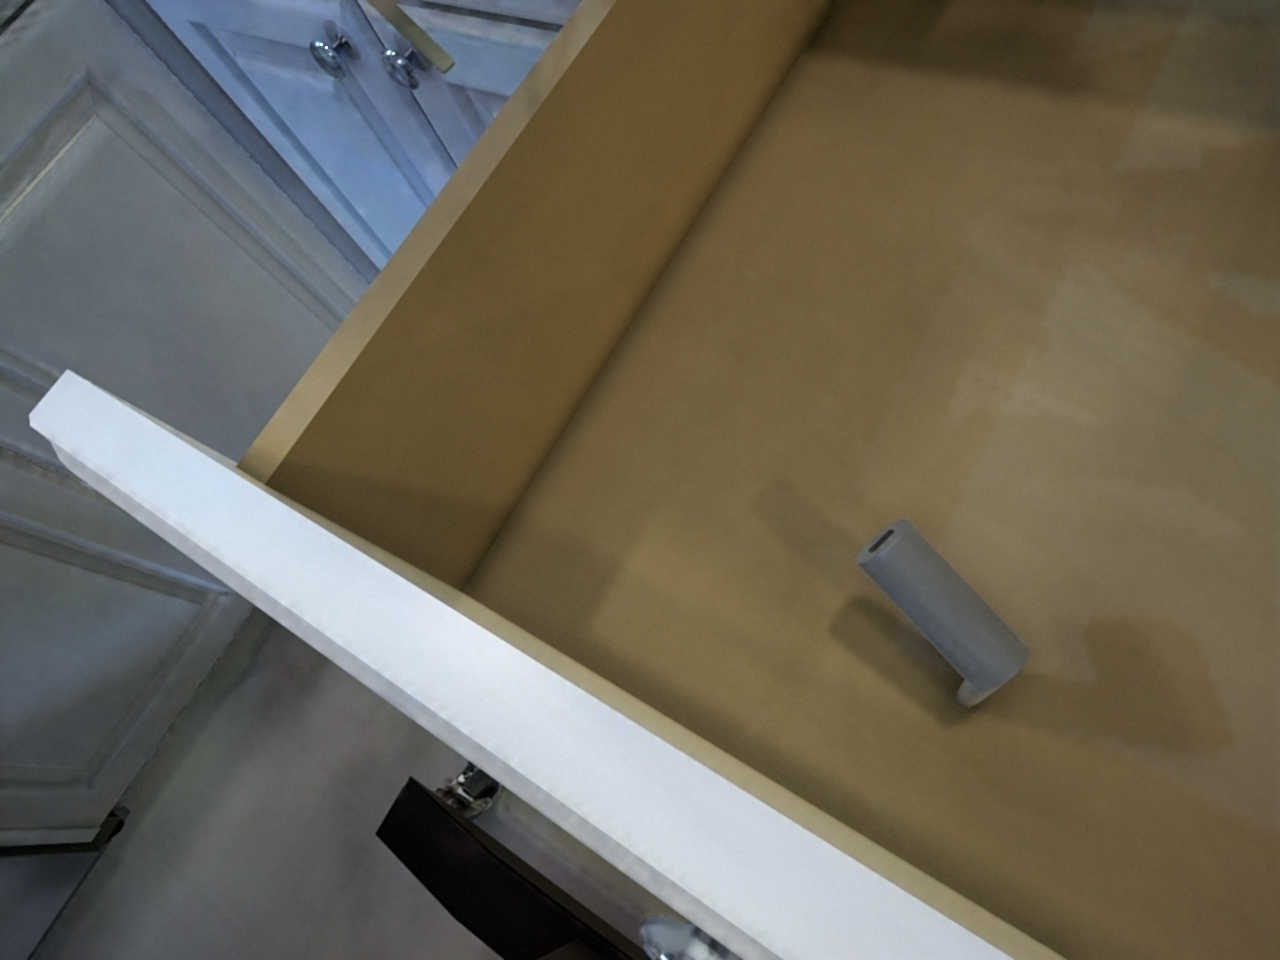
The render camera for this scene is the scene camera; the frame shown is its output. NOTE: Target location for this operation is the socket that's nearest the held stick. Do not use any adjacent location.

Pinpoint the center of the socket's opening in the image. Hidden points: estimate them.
(881, 541)

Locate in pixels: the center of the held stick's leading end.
(449, 68)

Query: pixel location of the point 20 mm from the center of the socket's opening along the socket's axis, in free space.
(825, 481)

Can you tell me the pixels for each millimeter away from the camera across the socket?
1.0

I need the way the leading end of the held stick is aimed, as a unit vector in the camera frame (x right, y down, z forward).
[0.73, 0.69, 0.05]

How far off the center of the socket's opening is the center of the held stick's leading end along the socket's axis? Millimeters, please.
163.6 mm

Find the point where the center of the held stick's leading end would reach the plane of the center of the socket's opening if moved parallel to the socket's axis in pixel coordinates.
(886, 530)

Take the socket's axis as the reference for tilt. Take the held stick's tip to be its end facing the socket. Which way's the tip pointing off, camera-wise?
Away from the camera.

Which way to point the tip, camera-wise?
Toward the camera.

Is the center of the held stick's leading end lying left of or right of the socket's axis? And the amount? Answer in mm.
right, 2.9 mm

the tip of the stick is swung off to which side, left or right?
right

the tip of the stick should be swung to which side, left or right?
left

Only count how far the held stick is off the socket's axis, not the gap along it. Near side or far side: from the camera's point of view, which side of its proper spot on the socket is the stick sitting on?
Far side

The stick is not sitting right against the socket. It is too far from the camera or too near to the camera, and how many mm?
Too far from the camera, by 4.7 mm.

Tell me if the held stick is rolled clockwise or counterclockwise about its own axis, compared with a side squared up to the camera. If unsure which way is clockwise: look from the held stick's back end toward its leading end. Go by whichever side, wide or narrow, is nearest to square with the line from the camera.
counterclockwise
